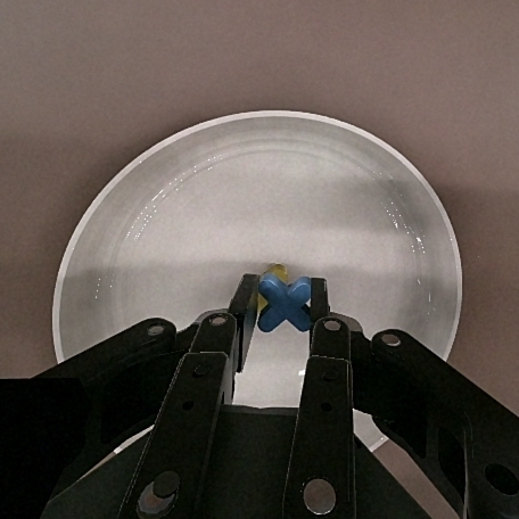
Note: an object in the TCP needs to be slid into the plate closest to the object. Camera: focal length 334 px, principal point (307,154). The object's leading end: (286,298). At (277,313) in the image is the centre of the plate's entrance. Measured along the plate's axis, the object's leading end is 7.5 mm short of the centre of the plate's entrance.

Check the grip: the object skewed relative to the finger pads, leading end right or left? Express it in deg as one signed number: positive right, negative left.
0

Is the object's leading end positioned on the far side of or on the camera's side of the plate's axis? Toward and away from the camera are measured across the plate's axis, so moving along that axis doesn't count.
Camera's side

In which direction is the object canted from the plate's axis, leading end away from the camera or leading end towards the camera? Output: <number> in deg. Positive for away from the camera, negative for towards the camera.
3

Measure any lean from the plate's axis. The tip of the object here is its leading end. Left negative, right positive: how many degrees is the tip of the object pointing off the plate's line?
10°

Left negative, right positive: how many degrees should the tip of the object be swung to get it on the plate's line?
-10°
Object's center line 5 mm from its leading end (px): (285,303)
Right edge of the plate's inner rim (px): (457,274)
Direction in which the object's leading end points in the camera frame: [0.02, -0.08, 1.00]
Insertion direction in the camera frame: [-0.16, -0.11, 0.98]
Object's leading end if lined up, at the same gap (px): (279,322)
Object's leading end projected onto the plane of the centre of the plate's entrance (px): (285,290)
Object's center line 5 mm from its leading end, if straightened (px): (287,304)
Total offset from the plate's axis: 12.3 mm
